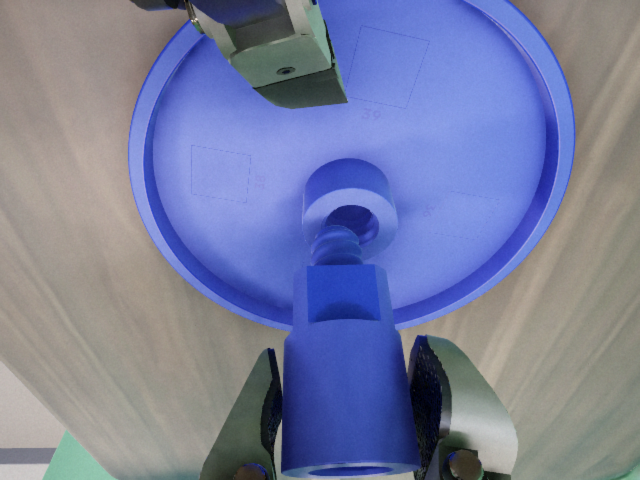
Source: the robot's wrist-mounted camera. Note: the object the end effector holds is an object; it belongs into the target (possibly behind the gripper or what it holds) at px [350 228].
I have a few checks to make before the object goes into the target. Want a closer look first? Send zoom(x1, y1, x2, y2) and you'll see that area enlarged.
zoom(190, 160, 460, 430)
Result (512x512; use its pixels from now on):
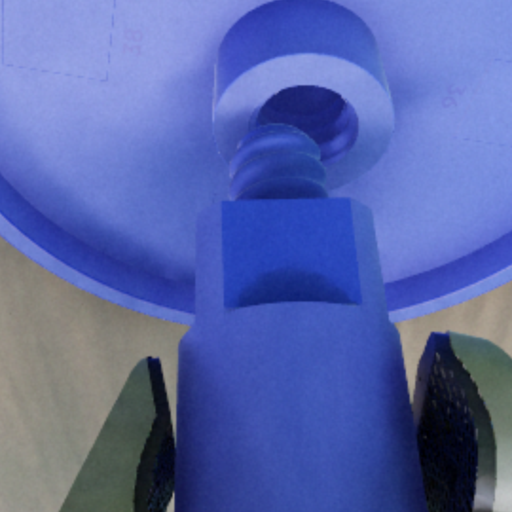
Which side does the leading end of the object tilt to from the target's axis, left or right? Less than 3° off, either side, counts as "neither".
neither
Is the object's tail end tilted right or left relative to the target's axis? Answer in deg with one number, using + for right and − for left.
0
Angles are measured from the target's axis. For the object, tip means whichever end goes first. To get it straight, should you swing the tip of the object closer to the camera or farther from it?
farther
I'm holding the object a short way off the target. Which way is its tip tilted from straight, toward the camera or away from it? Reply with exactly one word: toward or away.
toward
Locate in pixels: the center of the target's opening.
(303, 129)
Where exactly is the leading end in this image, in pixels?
(274, 144)
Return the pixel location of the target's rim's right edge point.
(358, 125)
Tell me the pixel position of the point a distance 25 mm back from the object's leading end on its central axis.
(281, 239)
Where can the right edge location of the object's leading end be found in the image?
(312, 141)
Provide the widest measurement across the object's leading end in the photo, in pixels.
76 px
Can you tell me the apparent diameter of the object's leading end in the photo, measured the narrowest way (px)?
45 px
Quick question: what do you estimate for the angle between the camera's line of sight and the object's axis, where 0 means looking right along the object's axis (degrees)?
54°
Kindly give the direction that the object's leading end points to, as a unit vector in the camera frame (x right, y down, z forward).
[-0.03, -0.81, 0.58]
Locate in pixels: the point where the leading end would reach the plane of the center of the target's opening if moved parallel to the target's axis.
(274, 130)
